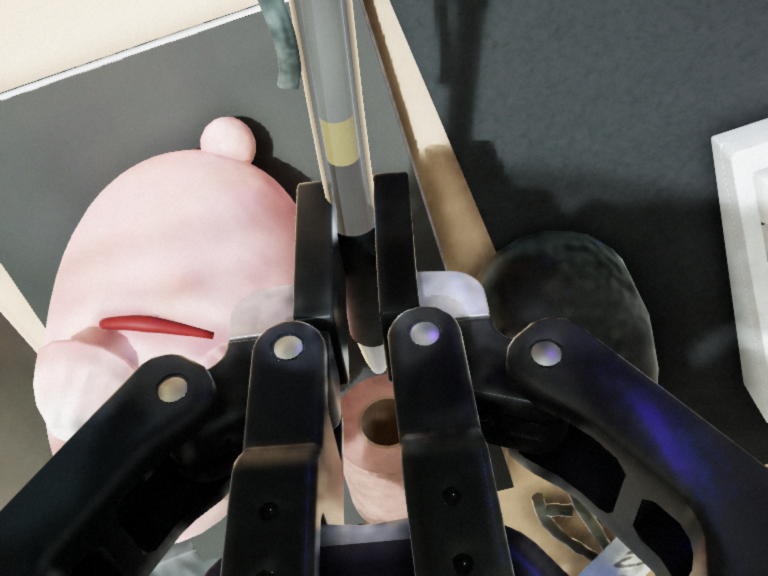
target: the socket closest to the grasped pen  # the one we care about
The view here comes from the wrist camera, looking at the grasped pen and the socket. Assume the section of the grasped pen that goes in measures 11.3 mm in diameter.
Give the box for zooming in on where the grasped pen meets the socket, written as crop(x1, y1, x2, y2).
crop(250, 260, 500, 510)
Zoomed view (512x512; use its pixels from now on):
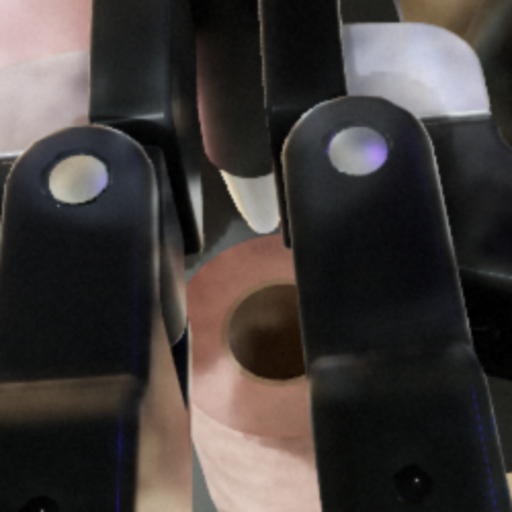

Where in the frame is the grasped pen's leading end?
(264, 221)

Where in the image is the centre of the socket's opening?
(281, 331)

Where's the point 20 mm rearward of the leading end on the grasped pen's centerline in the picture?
(250, 127)

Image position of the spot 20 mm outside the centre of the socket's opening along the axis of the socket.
(267, 256)

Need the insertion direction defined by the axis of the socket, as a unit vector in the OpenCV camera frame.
[0.10, 0.63, 0.77]

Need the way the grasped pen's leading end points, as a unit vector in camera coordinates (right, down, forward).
[0.08, 0.63, 0.77]

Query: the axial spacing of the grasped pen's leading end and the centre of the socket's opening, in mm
30.8 mm

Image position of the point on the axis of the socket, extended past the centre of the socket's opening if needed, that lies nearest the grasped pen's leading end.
(258, 212)

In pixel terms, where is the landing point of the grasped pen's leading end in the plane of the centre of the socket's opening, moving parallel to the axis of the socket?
(286, 340)

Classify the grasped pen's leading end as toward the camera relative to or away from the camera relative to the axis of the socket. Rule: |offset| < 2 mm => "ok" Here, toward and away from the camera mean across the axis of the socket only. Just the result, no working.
ok

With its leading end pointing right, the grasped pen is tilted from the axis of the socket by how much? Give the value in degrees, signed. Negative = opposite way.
-1
